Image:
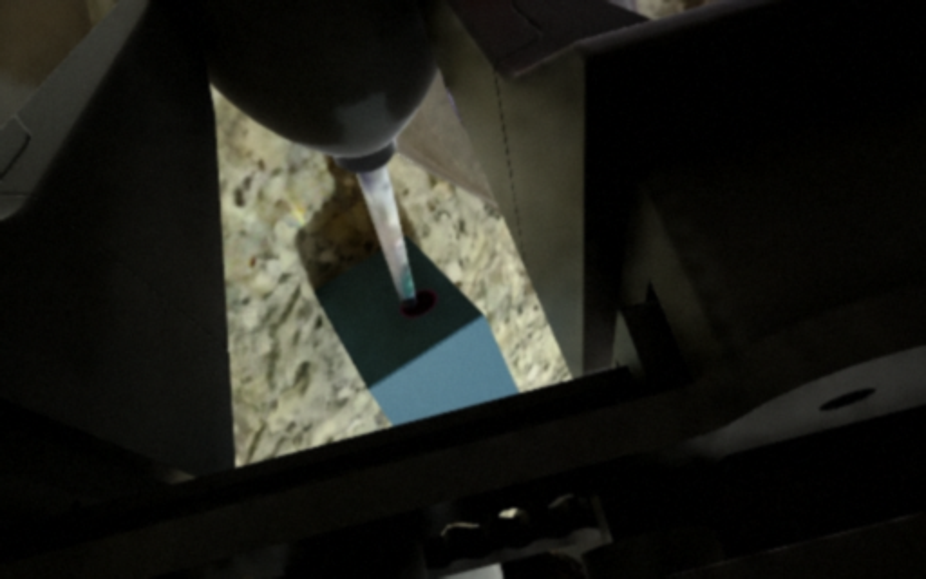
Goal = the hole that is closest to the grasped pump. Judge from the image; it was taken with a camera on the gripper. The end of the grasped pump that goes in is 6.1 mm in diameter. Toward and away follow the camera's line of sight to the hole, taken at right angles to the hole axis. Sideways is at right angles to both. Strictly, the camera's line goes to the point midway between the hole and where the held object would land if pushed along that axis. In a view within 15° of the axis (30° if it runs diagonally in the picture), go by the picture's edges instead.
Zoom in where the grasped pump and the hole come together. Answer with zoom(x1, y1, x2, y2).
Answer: zoom(320, 200, 510, 390)
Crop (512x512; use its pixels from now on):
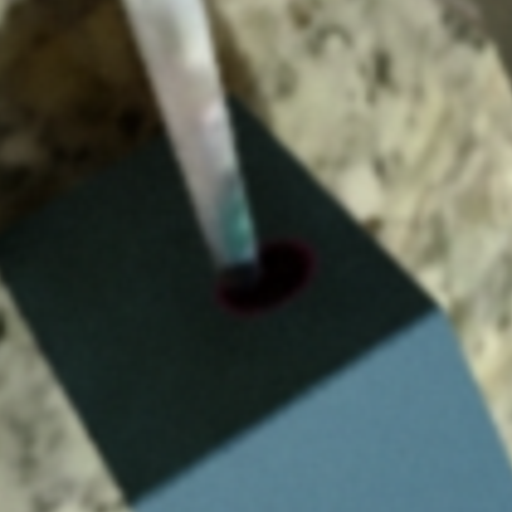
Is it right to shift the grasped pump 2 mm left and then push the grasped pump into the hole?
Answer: No. That move goes the wrong way. Tilt the grasped pump's tail end 8° left and 13° farther from the camera, pivoting on its leading end. Move the grasped pump 2 mm right. Then push it straight in.
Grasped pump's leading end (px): [242, 279]
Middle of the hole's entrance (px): [265, 276]
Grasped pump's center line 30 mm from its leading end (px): [183, 86]
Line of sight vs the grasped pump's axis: 41°
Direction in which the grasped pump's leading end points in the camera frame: [0.12, 0.64, 0.75]
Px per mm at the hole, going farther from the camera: 5.4
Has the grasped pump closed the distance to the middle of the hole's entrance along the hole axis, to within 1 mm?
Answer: Yes
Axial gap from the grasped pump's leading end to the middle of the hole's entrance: 1 mm
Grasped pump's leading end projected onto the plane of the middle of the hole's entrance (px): [245, 285]
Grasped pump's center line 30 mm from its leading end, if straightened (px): [126, 67]
